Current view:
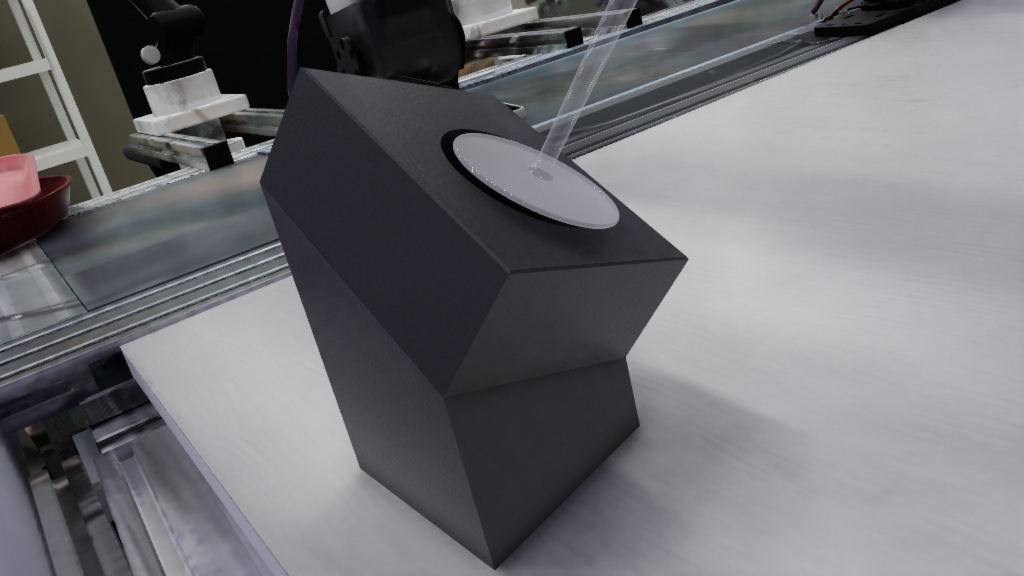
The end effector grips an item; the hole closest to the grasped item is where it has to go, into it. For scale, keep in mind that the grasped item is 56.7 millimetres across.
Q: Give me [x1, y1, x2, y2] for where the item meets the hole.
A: [370, 0, 710, 340]
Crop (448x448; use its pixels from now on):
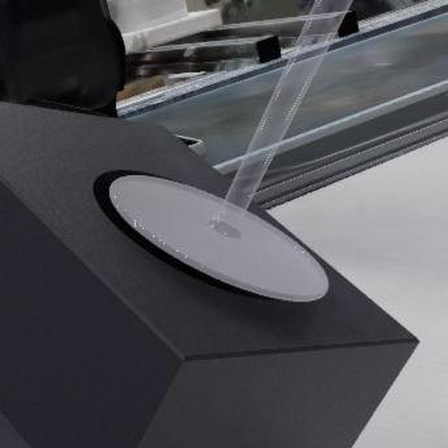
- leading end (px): [219, 238]
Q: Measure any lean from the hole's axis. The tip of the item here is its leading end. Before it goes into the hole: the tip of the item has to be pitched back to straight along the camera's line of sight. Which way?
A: Away from the lens
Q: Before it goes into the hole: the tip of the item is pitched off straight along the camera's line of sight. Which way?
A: Toward the lens
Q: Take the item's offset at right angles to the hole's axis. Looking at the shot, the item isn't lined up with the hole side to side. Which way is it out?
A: Right
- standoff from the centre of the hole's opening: 3.4 mm
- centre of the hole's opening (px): [201, 232]
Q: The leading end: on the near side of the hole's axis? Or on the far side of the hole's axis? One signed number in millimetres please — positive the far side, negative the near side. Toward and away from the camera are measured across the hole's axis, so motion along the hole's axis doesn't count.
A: -7.9
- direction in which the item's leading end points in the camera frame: [-0.41, 0.82, 0.40]
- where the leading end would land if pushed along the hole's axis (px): [212, 250]
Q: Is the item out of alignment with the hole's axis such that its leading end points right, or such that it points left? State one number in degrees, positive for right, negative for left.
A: 2
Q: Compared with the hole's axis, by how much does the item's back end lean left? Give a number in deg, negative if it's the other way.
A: 2
